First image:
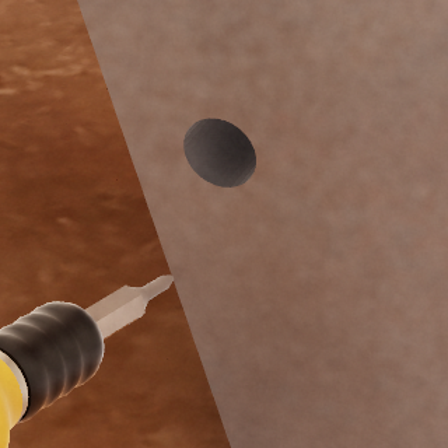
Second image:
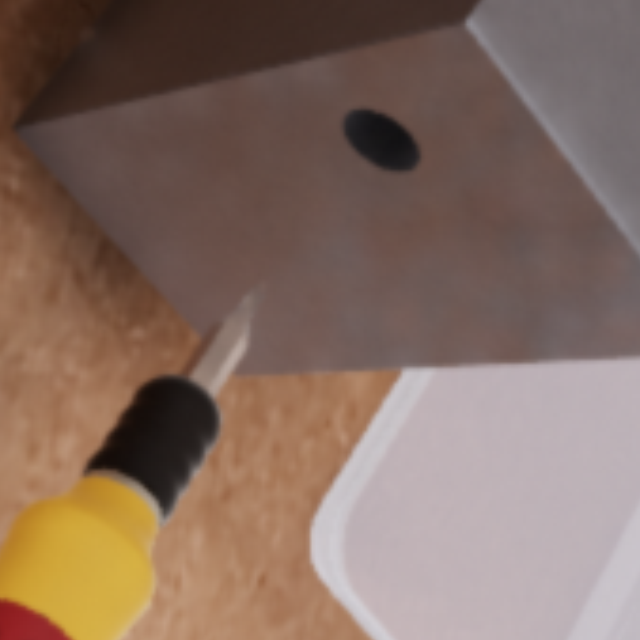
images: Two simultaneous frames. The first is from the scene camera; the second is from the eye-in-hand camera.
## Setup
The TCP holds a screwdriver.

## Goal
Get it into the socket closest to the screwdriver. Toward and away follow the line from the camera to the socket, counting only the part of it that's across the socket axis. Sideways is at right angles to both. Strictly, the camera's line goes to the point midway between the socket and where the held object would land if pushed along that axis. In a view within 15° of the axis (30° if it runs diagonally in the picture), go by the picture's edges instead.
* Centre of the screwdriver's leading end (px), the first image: (171, 277)
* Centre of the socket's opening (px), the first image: (219, 153)
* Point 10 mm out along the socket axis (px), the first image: (186, 192)
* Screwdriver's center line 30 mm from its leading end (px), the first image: (22, 368)
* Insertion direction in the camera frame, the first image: [0.49, -0.51, 0.70]
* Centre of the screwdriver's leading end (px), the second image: (264, 282)
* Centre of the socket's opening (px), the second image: (381, 140)
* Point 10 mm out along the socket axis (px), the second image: (339, 203)
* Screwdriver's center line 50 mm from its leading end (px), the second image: (50, 610)
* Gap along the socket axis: 20.7 mm
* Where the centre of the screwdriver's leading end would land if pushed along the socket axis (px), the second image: (352, 153)
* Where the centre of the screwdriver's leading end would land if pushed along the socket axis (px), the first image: (240, 193)

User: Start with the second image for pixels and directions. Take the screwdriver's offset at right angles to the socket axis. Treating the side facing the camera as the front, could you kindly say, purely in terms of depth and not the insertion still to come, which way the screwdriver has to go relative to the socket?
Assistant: Toward the front

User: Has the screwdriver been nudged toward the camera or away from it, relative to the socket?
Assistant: Away from it

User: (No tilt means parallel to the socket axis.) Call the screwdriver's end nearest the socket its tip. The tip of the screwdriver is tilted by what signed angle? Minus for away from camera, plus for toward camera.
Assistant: -13°

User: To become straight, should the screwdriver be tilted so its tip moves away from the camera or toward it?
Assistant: It should be tilted so its tip moves toward the camera.

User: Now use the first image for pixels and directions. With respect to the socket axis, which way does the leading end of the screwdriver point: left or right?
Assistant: Right

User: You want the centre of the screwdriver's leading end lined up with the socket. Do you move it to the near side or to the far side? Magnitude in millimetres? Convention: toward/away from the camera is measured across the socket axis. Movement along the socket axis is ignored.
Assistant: Near side, 2.9 mm

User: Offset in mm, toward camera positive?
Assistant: -2.9 mm

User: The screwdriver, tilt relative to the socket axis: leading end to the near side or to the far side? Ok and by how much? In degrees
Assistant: Far side, 3°
